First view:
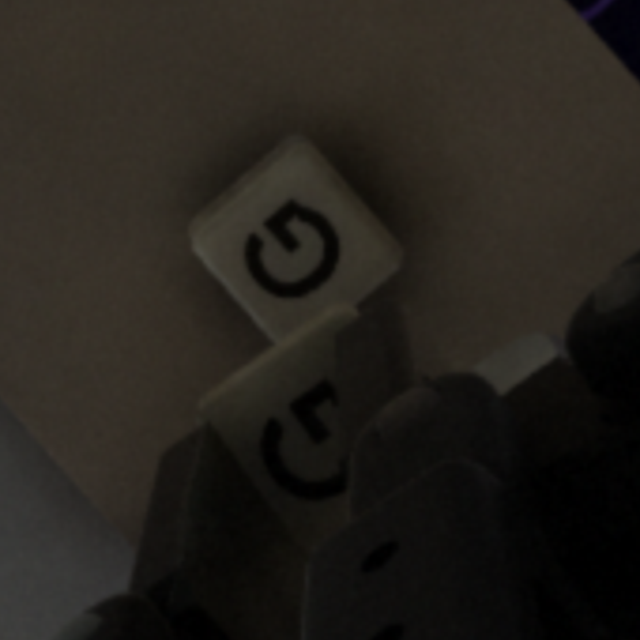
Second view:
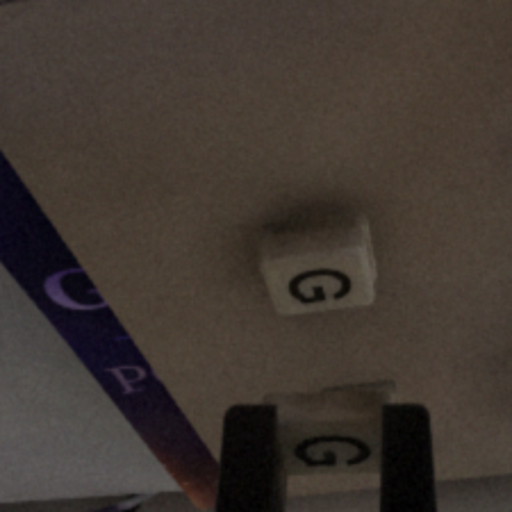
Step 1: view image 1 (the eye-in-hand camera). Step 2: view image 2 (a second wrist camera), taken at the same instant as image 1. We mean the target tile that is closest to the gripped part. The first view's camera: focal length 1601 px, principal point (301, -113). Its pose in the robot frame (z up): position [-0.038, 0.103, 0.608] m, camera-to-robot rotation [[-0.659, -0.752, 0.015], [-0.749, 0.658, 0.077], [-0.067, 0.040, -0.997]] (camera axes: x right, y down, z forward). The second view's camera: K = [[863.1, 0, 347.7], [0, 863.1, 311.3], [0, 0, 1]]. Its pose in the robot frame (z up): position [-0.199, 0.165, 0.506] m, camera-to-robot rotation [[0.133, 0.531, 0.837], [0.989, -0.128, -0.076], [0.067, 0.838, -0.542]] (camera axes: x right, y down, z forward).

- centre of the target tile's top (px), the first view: (296, 254)
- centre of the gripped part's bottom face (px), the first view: (324, 423)
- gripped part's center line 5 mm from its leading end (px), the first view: (325, 442)
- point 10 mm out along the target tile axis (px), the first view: (290, 277)
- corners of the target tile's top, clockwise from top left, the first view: (185, 245), (303, 143), (408, 263), (289, 364)
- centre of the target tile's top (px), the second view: (318, 284)
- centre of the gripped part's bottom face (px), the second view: (329, 421)
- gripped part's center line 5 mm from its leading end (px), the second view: (329, 450)
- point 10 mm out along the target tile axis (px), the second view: (321, 330)
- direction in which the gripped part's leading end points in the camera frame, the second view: [0.00, -0.82, 0.57]
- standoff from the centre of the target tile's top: 33 mm
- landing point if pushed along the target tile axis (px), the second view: (319, 252)
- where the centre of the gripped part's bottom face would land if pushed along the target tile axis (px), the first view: (338, 323)
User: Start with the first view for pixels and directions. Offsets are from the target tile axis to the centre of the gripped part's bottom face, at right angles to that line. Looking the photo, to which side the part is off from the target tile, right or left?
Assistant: Right
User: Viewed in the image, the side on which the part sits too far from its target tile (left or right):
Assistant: Right
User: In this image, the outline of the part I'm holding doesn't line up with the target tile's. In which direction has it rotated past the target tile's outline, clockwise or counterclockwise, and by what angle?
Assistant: Clockwise, 5.6°.
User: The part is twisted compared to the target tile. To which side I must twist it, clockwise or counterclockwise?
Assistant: Counterclockwise
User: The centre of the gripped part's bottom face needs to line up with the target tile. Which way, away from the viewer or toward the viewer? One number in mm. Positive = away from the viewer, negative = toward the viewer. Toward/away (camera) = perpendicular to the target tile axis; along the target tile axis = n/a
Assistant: -7
